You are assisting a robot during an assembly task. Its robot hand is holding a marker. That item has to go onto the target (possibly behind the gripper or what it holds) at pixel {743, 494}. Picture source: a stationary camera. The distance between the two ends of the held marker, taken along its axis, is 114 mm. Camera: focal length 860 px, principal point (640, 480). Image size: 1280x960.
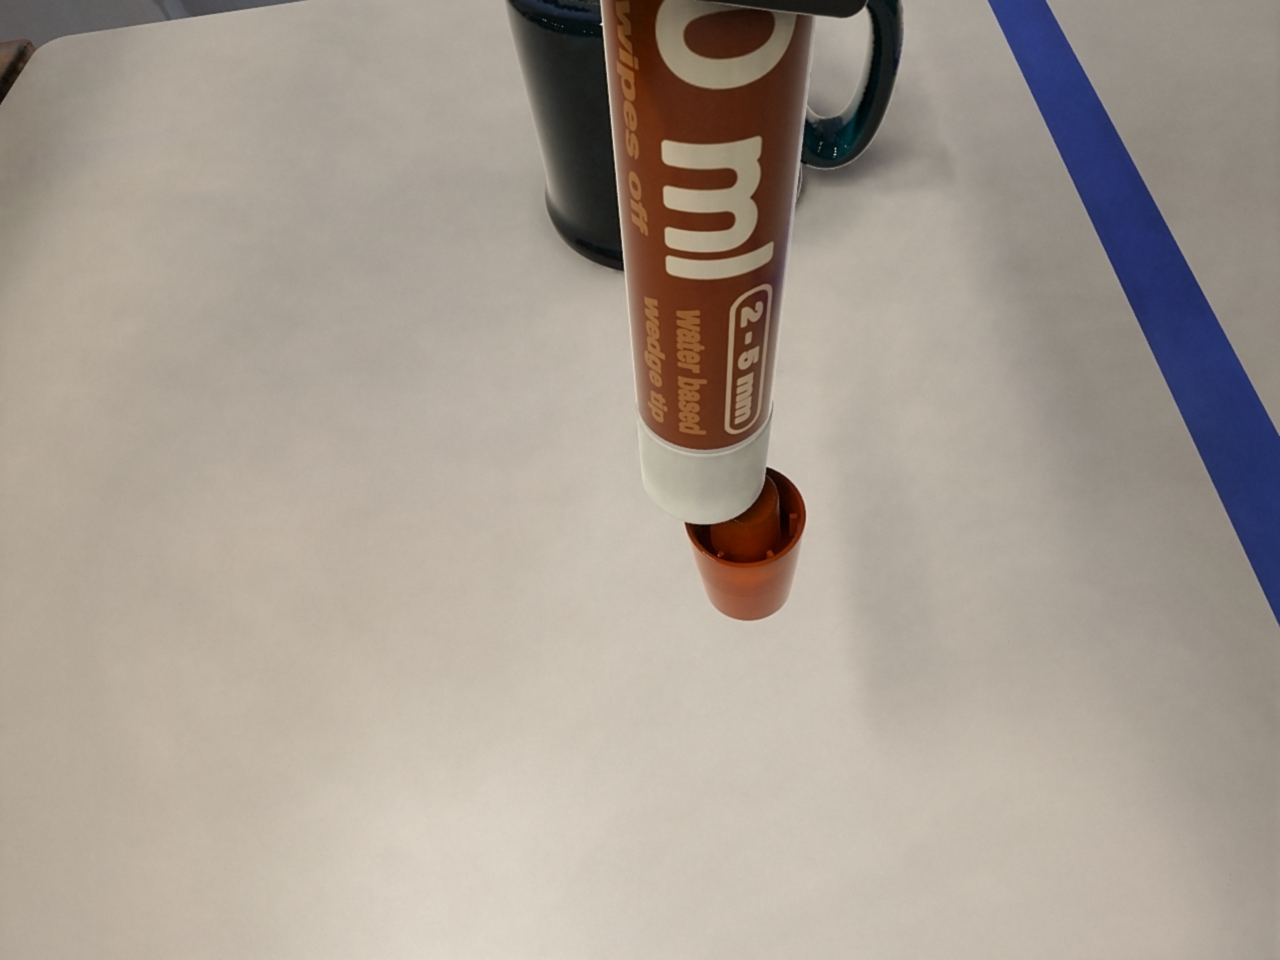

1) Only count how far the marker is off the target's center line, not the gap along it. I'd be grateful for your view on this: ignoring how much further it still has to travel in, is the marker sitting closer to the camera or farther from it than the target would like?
farther
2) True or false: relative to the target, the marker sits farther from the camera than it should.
True
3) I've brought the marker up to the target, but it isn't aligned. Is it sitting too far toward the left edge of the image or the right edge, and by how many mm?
The left edge, 5 mm
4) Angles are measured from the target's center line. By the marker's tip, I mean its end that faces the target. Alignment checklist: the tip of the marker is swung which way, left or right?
left
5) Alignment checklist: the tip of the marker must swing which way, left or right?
right
